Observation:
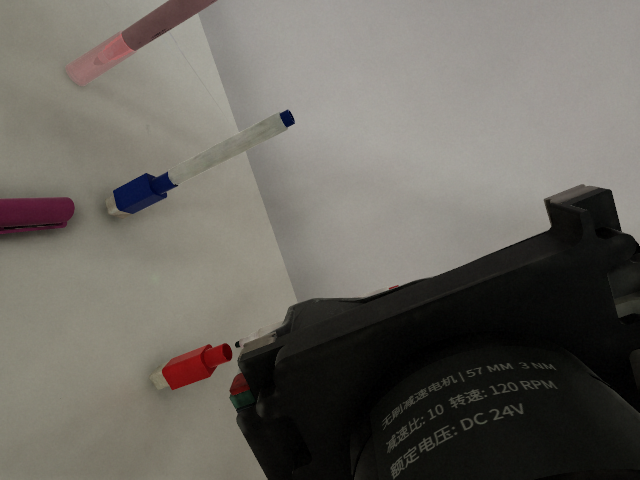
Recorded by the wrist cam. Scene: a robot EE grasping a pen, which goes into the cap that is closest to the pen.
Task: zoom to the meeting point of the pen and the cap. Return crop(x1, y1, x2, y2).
crop(180, 300, 280, 400)
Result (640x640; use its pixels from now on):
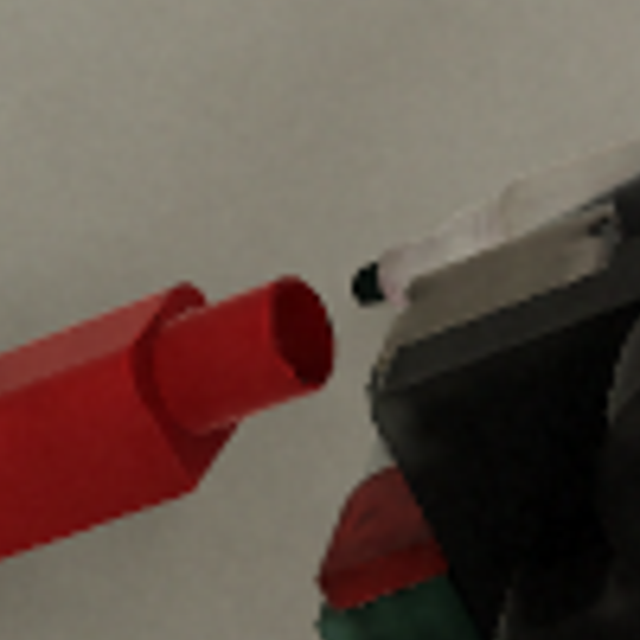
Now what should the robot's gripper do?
Tilt the pen's tail end 2° toward the top of the picture, pivoting on its leading end. Move the pen 1.6 mm toward the bottom of the picture and 6.2 mm toward the viewer. Then push it straight in.
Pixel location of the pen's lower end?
(355, 291)
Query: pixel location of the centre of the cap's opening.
(302, 332)
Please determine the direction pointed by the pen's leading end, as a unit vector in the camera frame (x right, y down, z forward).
[-0.91, 0.34, 0.25]
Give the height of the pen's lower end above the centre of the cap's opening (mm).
1.7 mm
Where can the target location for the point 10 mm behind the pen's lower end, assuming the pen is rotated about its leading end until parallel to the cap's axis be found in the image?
(464, 250)
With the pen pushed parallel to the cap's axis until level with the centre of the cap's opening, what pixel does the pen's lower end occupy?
(336, 297)
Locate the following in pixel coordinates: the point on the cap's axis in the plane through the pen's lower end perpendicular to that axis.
(321, 325)
